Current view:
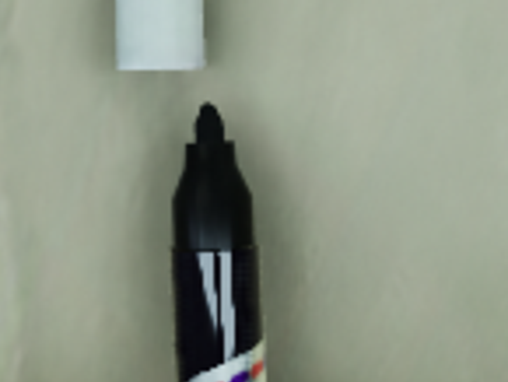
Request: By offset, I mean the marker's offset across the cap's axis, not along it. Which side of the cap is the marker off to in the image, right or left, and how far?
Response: Right, 7.4 mm

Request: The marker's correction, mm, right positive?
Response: -7.4 mm

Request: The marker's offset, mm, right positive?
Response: 7.4 mm
